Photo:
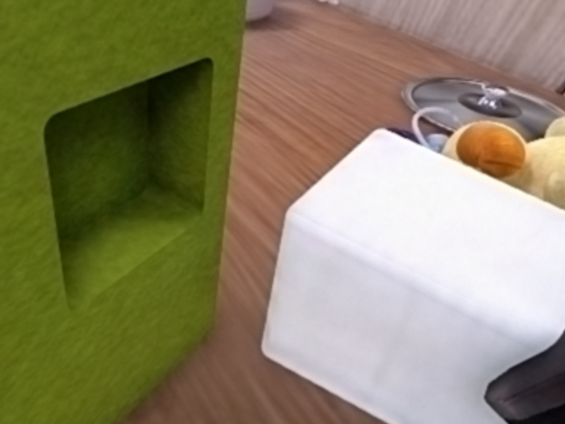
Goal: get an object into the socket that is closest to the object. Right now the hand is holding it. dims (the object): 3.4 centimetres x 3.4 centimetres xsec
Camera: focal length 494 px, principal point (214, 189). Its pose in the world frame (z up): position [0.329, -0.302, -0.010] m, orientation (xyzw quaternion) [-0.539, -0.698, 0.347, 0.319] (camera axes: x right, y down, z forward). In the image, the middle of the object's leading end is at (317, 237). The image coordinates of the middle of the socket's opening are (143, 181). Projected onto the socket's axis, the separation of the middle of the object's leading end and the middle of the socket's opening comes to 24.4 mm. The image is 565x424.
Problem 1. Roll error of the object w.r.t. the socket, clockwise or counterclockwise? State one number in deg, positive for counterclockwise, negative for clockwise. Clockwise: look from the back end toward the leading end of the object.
2.0
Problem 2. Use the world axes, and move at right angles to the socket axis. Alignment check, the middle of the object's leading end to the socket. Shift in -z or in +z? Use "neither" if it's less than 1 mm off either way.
+z
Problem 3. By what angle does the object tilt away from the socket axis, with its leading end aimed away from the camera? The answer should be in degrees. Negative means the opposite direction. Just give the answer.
-0.3
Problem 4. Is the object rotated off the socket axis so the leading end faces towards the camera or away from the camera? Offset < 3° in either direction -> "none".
none
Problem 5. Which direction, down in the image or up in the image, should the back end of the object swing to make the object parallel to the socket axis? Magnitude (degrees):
up, 0.9°
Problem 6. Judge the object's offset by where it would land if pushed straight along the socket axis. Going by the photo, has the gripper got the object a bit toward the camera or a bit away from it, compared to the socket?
A bit away from the camera, 21.9 mm.
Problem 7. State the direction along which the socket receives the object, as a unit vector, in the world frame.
[-0.42, -0.91, 0.00]
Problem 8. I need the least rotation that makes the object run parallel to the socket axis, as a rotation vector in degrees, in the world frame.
[1, 0, 0]
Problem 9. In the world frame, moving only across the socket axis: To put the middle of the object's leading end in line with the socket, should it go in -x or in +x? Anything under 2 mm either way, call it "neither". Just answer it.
+x
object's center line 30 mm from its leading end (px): (491, 323)
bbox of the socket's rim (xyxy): [41, 54, 214, 315]
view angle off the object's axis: 75.1°
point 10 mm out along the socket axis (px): (189, 205)
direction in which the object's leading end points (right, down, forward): [-0.79, -0.40, 0.47]
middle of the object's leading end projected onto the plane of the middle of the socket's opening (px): (211, 186)
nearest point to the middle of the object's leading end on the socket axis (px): (268, 245)
